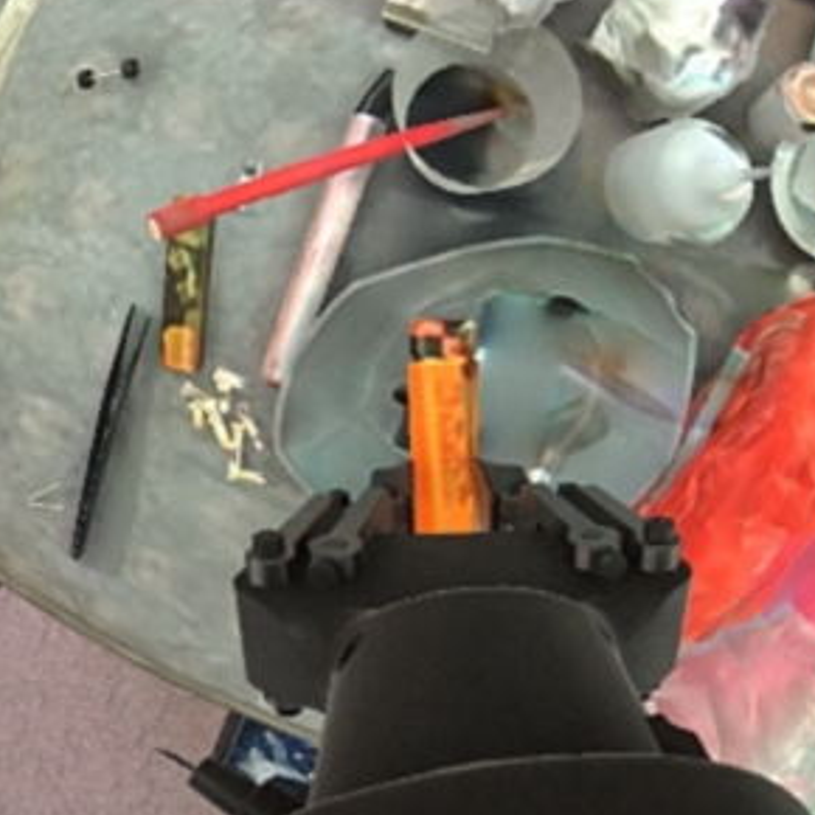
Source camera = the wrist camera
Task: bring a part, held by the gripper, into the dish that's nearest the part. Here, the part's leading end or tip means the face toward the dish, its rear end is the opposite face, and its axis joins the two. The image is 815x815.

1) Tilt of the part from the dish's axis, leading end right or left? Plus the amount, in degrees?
0°
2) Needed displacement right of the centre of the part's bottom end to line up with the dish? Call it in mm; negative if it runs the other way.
19.7
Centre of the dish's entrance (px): [492, 408]
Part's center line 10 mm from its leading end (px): [444, 437]
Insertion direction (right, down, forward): [0.02, -0.15, 0.99]
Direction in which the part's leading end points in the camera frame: [0.03, -0.15, 0.99]
